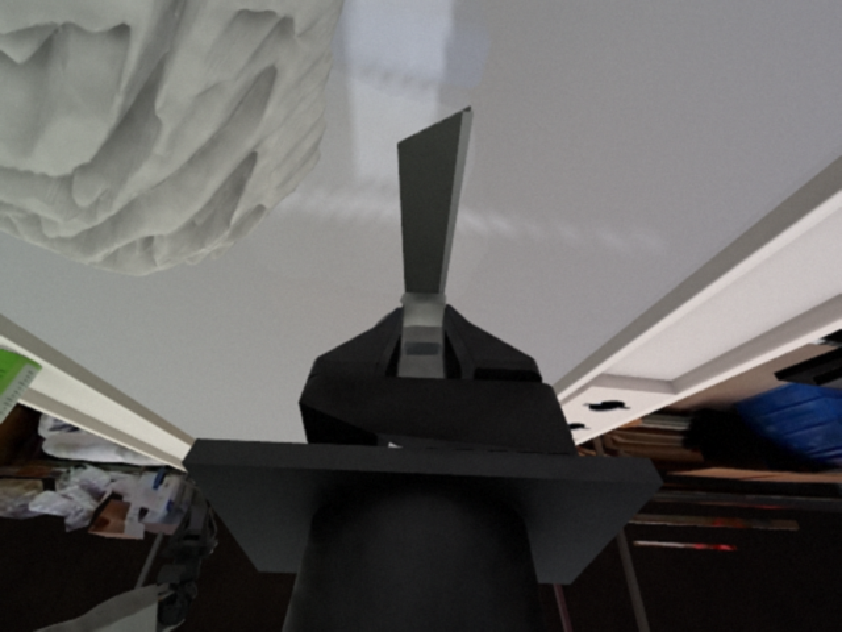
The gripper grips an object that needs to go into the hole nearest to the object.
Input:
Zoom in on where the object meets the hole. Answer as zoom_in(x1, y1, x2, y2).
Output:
zoom_in(310, 180, 540, 410)
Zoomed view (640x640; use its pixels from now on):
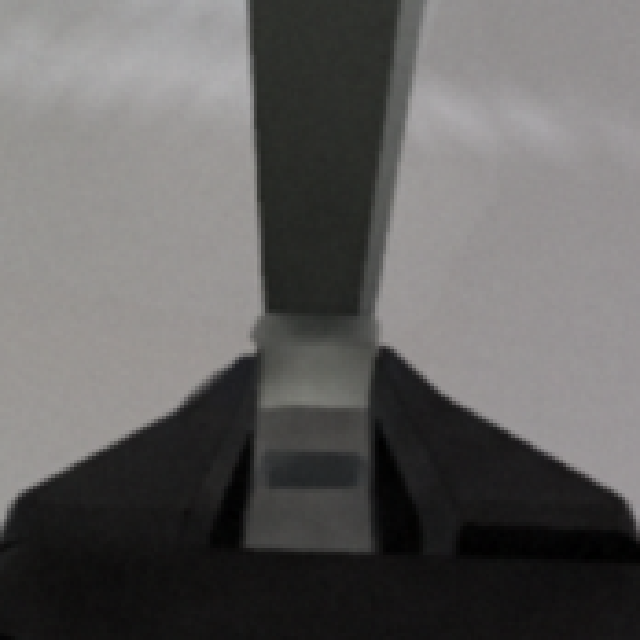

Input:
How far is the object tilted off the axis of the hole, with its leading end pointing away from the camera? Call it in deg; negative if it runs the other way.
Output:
8
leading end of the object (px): (314, 398)
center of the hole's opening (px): (312, 470)
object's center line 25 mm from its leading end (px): (318, 335)
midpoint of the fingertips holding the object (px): (313, 379)
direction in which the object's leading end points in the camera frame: [-0.02, 0.45, 0.89]
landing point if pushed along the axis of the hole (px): (310, 472)
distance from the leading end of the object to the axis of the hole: 0.7 mm
